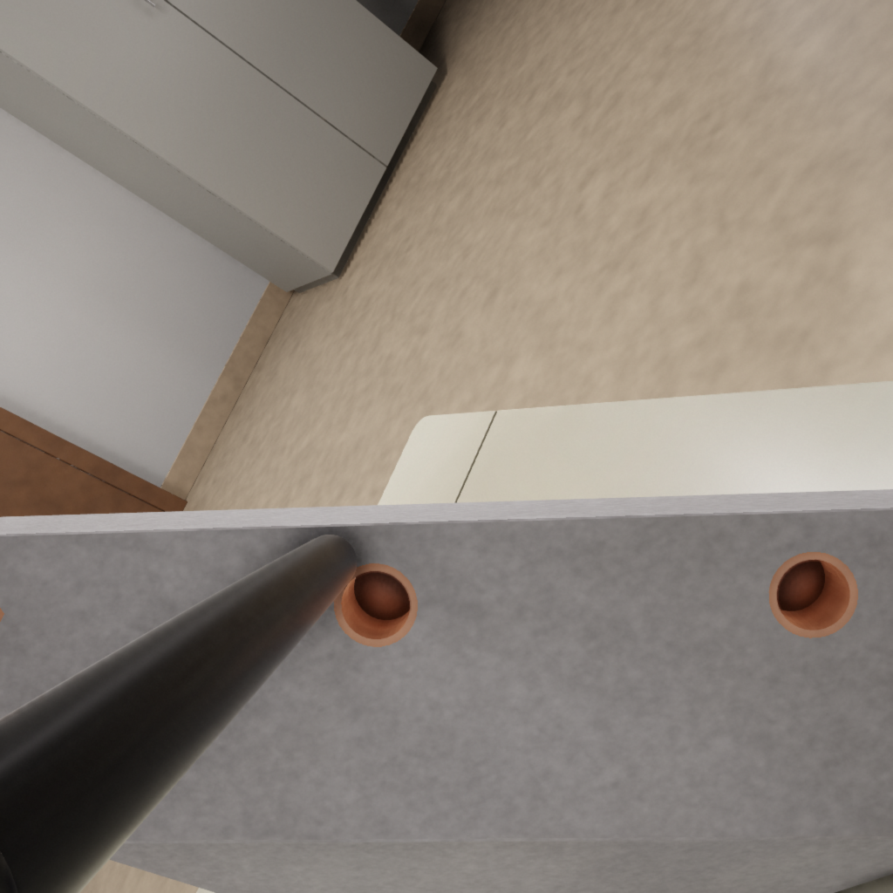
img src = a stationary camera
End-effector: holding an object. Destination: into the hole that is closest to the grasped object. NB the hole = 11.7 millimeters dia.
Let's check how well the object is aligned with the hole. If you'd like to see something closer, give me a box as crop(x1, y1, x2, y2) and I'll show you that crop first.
crop(220, 380, 470, 630)
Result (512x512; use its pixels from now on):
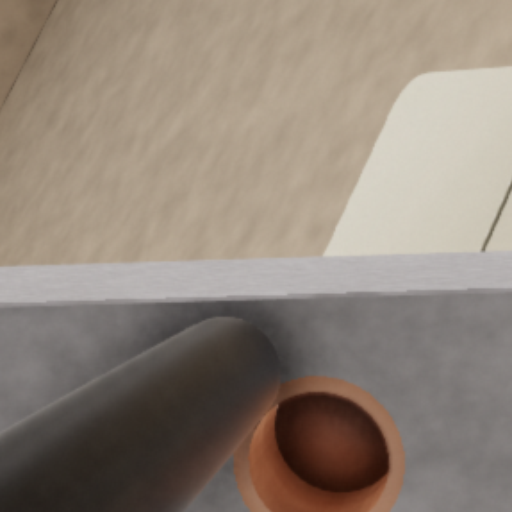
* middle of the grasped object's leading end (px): x=228, y=369
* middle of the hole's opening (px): x=318, y=462
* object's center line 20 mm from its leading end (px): x=171, y=417
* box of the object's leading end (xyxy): [174, 314, 283, 425]
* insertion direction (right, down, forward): [0.07, -0.07, 0.99]
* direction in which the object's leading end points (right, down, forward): [0.09, -0.06, 0.99]
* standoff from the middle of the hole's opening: 1.5 mm
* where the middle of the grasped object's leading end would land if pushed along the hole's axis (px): x=232, y=366
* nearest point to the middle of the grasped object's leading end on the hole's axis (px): x=316, y=466
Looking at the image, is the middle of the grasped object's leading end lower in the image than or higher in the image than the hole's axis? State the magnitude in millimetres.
higher, 7.9 mm
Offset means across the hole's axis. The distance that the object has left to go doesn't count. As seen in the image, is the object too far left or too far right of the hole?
Too far left
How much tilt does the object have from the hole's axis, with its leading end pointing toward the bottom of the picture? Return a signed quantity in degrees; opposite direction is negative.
1
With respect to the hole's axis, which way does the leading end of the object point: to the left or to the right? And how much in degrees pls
right, 1°
